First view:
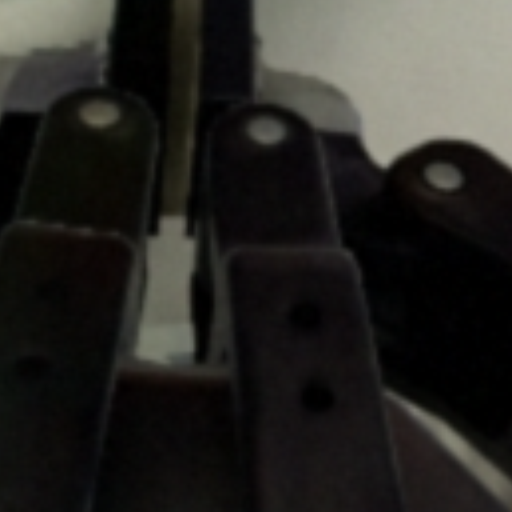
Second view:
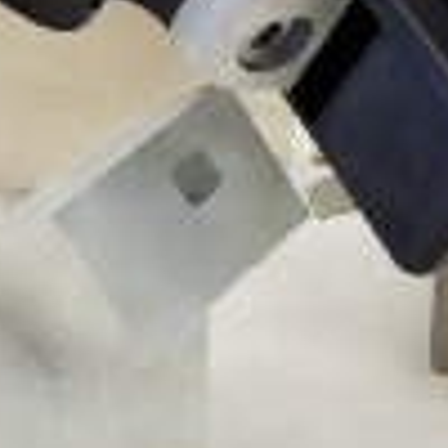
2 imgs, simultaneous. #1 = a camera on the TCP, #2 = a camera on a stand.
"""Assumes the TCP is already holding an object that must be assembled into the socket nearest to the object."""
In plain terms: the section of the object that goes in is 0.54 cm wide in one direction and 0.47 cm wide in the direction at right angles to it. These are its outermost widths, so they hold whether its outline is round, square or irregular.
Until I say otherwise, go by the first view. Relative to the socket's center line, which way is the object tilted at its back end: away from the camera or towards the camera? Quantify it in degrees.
1.0° away

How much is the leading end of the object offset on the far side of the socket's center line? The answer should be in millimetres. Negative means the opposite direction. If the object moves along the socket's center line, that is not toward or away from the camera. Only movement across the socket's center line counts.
6.7

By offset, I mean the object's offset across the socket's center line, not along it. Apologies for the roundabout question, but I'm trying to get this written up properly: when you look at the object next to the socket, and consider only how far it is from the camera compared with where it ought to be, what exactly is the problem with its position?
It's too far from the camera

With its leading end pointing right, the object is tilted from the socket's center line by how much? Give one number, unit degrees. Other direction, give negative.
0.1

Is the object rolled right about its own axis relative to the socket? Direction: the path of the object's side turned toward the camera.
no

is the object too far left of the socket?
yes

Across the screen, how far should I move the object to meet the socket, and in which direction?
4.8 mm to the right

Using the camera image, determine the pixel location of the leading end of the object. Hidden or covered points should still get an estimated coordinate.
(170, 213)

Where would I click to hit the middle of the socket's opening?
(193, 361)

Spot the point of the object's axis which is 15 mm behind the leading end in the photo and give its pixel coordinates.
(180, 104)

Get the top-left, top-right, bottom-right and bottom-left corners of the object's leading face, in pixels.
(148, 209), (186, 210), (193, 218), (154, 217)

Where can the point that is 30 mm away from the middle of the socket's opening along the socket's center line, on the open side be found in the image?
(213, 141)

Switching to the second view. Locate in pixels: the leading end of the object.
(322, 197)

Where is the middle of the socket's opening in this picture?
(196, 177)

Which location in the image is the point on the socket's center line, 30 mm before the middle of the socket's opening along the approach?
(342, 127)

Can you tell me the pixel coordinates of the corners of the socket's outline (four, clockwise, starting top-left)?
(167, 171), (201, 144), (225, 183), (192, 210)

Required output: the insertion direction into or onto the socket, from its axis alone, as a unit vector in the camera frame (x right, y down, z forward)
[-0.49, 0.21, 0.85]

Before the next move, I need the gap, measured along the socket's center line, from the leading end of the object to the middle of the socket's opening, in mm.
18.4

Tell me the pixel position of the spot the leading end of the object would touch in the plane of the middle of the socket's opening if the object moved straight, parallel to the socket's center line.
(235, 222)

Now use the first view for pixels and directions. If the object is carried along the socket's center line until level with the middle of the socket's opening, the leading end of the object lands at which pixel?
(159, 341)
